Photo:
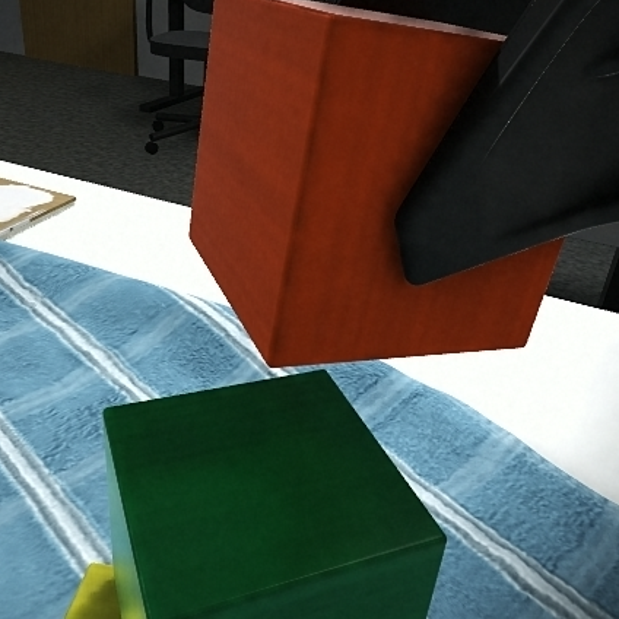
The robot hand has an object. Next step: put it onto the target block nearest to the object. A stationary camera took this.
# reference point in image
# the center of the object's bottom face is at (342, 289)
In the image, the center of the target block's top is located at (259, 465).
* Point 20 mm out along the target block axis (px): (265, 377)
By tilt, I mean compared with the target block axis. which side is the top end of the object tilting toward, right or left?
right
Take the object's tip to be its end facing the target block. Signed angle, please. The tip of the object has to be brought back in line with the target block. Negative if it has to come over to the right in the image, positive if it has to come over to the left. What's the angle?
-5°
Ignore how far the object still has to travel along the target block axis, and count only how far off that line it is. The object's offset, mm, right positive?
12.2 mm
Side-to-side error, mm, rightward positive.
12.2 mm
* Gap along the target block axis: 26.0 mm
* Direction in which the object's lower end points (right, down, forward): [-0.16, 0.90, 0.40]
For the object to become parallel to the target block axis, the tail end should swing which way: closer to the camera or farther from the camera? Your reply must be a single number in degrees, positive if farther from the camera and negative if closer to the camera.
-4
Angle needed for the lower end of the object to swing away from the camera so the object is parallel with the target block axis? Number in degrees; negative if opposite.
4
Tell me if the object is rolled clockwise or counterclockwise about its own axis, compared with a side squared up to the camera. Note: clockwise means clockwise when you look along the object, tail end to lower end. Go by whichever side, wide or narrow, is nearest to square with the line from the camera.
Counterclockwise
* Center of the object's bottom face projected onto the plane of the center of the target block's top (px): (328, 395)
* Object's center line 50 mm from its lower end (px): (402, 19)
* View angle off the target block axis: 46°
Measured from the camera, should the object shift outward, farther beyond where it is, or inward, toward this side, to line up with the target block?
Inward
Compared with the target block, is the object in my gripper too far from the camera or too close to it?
It's too far from the camera.
